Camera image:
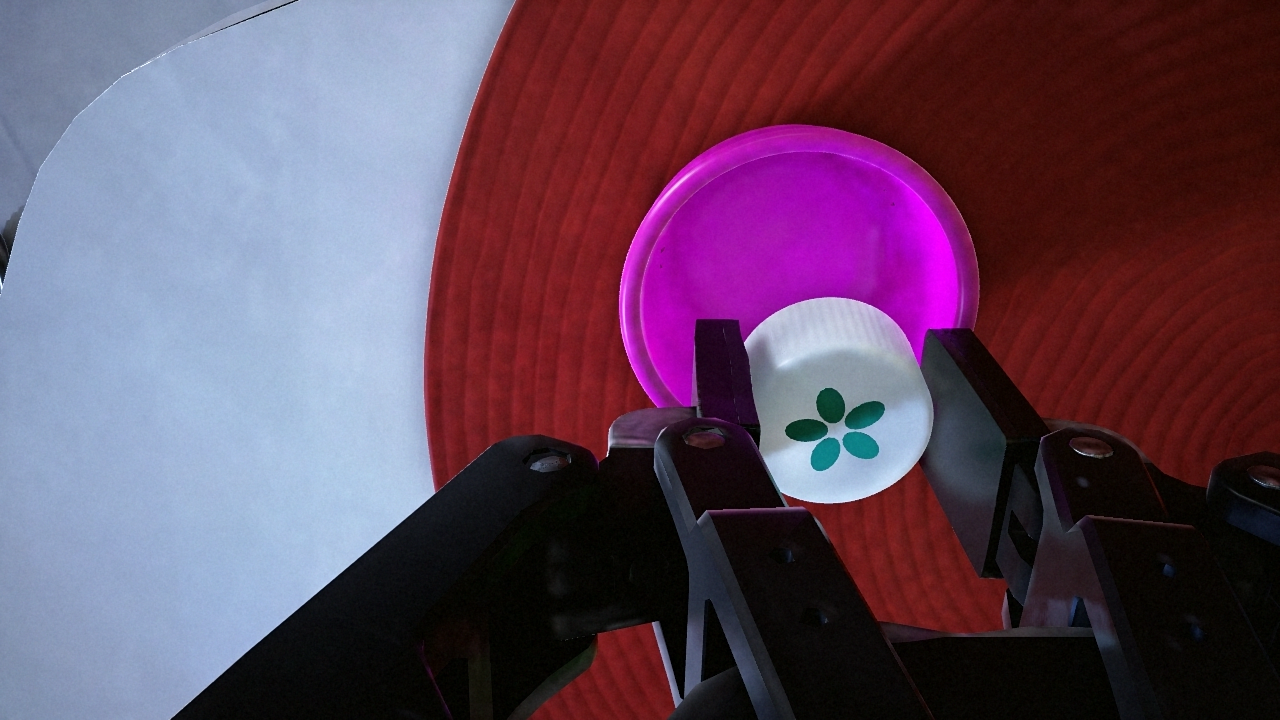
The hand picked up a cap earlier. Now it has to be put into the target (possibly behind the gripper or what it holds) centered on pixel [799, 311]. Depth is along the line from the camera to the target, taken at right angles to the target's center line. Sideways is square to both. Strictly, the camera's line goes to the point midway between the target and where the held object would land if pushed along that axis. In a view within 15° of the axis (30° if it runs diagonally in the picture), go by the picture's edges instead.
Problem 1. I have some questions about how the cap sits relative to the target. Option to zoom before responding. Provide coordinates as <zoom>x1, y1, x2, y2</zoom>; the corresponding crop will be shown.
<zoom>590, 30, 1280, 720</zoom>
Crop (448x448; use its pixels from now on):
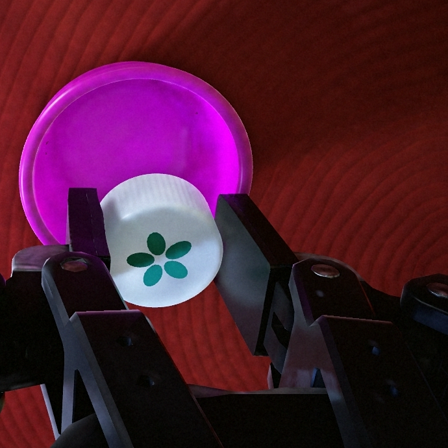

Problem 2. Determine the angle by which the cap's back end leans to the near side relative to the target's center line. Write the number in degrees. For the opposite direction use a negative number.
-5.8

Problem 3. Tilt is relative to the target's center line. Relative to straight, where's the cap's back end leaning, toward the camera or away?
It's leaning away from the camera.

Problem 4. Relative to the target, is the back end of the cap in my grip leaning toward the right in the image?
No

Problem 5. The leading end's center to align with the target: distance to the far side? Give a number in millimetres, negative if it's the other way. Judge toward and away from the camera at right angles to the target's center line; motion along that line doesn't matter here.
-9.9

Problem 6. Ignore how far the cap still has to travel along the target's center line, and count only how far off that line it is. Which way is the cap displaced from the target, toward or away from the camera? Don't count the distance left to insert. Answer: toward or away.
away

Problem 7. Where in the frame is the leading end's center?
[150, 223]

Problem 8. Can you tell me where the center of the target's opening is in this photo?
[135, 183]

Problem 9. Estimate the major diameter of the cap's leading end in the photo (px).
119 px

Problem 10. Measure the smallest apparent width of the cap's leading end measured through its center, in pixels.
98 px

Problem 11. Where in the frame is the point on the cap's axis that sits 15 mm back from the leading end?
[160, 257]

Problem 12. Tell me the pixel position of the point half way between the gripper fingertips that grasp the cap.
[153, 226]

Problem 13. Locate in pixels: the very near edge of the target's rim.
[101, 85]

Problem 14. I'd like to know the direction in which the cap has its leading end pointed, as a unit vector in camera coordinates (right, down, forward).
[0.00, -0.51, 0.86]

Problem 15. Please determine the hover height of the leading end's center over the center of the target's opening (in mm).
4.9 mm

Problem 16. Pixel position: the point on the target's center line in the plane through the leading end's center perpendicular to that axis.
[138, 190]

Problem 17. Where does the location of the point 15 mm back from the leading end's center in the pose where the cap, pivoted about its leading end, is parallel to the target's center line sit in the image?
[160, 251]

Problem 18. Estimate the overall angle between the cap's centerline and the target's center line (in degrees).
6.2 degrees
